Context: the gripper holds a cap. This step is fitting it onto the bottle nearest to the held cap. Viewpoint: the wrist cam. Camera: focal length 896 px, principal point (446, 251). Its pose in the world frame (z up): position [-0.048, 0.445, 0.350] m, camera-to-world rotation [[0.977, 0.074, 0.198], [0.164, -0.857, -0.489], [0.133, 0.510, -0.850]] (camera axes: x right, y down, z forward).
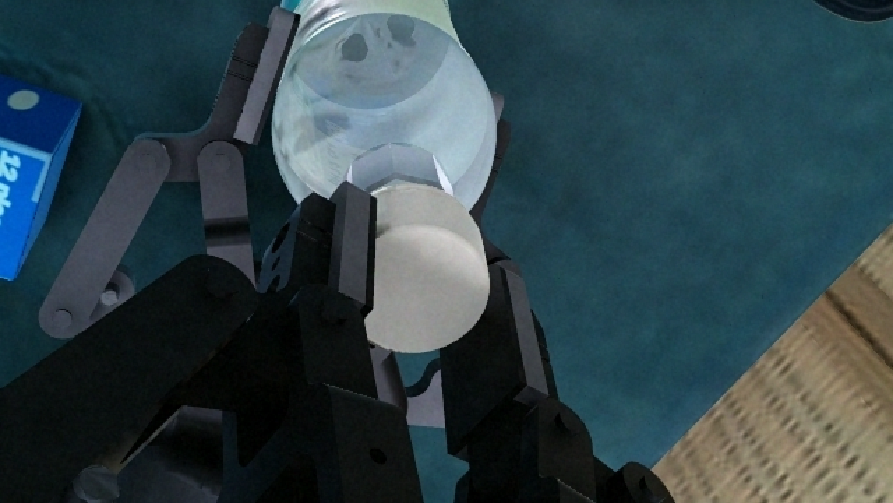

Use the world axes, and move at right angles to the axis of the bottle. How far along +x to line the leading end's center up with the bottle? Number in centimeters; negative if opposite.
-0.1

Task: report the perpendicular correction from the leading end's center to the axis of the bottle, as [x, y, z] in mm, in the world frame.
[-1.4, 2.9, 0.0]

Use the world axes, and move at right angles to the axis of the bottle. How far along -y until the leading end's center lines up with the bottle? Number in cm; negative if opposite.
-0.3

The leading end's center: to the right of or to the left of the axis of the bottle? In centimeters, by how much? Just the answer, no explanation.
0.0 cm

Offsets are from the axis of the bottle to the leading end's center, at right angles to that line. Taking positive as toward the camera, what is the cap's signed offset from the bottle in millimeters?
-3 mm

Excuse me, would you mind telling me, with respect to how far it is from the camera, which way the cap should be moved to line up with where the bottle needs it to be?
Nearer the camera

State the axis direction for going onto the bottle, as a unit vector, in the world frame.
[0.00, 0.00, -1.00]
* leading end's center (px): (407, 245)
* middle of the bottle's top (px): (401, 226)
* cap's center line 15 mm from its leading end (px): (413, 283)
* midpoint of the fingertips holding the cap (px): (409, 279)
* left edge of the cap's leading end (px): (338, 258)
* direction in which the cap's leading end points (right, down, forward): [-0.11, -0.50, 0.86]
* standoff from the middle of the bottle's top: 0.3 cm
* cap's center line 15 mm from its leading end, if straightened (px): (415, 283)
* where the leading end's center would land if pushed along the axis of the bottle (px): (406, 238)
